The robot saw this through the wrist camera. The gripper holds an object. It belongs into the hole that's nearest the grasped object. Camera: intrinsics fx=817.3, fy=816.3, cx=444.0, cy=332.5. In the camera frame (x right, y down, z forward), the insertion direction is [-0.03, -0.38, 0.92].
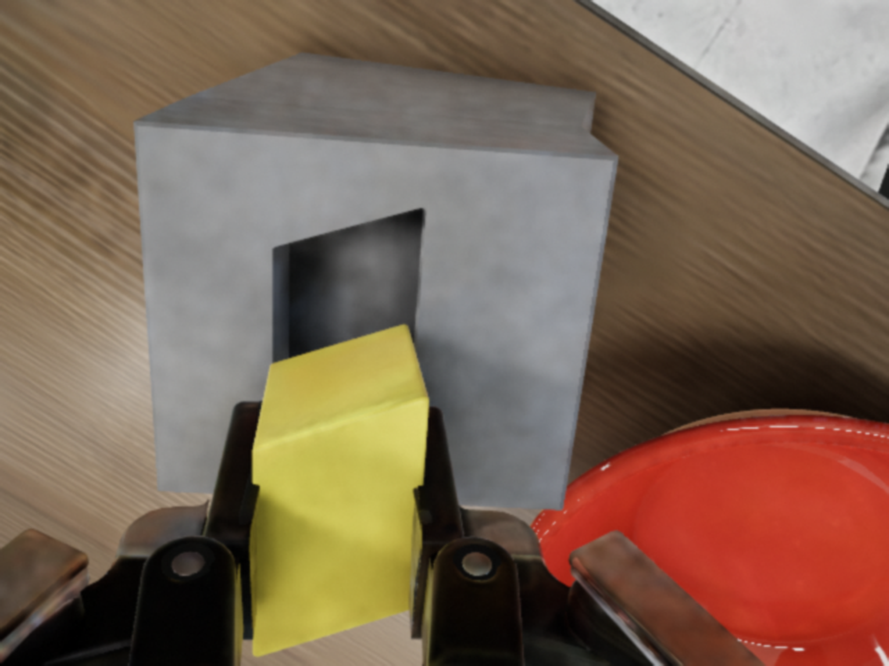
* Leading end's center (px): [336, 433]
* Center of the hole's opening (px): [345, 326]
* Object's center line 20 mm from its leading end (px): [335, 481]
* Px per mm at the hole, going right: 5.1
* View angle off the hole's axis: 23 degrees
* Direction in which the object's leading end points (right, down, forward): [-0.11, -0.32, 0.94]
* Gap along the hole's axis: 3.2 mm
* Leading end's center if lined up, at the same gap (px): [344, 332]
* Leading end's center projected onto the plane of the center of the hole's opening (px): [337, 426]
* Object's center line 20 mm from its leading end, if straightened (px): [326, 488]
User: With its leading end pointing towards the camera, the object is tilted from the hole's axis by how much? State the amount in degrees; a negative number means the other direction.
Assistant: -5
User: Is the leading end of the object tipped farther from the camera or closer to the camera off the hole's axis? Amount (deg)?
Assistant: 5 degrees farther
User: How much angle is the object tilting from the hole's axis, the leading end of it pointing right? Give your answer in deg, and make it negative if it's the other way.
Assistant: -4
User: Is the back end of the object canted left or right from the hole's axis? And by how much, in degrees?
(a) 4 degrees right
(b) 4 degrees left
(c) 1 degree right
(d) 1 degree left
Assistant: a
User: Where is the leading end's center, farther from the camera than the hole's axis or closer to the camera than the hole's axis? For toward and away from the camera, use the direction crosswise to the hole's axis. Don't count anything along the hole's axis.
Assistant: Farther
